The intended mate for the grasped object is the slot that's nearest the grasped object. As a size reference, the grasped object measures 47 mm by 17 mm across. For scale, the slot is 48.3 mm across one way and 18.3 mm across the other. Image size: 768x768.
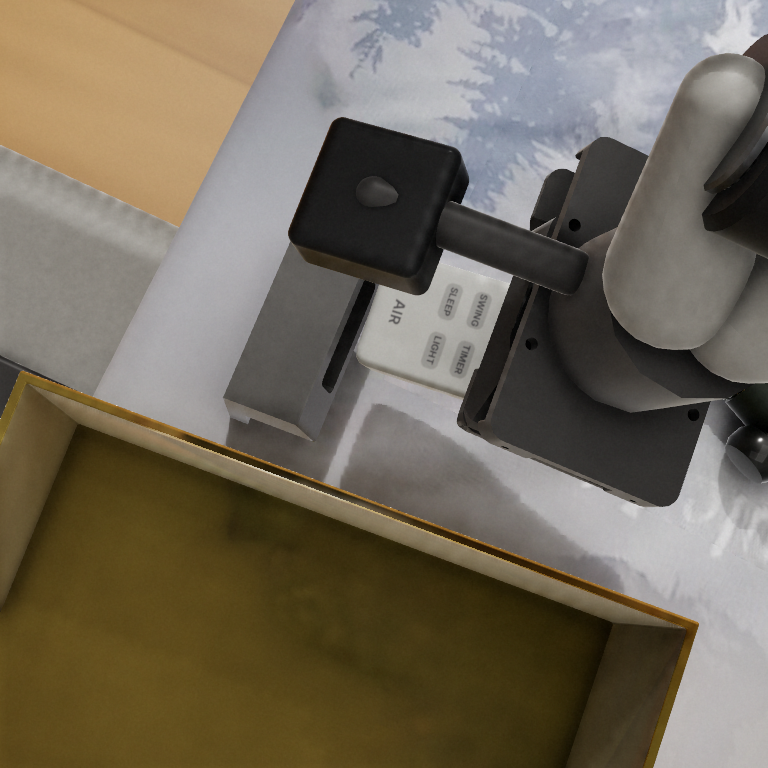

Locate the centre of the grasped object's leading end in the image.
(375, 307)
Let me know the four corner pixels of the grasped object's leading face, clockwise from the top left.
(388, 250), (397, 260), (361, 362), (351, 356)
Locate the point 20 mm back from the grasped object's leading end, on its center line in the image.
(422, 322)
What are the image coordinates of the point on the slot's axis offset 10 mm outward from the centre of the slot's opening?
(372, 341)
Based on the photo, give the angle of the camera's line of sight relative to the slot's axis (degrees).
73 degrees
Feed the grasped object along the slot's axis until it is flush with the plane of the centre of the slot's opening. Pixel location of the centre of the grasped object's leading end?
(360, 302)
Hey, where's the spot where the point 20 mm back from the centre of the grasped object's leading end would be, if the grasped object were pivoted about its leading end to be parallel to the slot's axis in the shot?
(422, 323)
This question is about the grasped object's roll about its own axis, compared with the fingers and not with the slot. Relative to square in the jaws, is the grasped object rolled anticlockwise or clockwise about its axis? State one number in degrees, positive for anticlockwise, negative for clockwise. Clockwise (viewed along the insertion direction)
7
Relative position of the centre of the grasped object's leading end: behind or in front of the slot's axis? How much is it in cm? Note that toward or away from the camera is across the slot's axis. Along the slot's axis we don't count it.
0.0 cm
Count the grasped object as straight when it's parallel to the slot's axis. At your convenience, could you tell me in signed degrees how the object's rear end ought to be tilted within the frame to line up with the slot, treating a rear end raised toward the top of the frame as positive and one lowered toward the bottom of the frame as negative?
-2°
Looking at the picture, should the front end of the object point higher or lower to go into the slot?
higher
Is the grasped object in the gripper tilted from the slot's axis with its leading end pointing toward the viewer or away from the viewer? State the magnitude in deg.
0 degrees
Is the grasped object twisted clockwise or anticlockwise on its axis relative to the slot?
Anticlockwise
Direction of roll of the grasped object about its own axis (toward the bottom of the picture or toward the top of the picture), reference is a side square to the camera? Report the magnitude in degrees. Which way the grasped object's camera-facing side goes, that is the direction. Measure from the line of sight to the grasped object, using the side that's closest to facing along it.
Up, 7 degrees
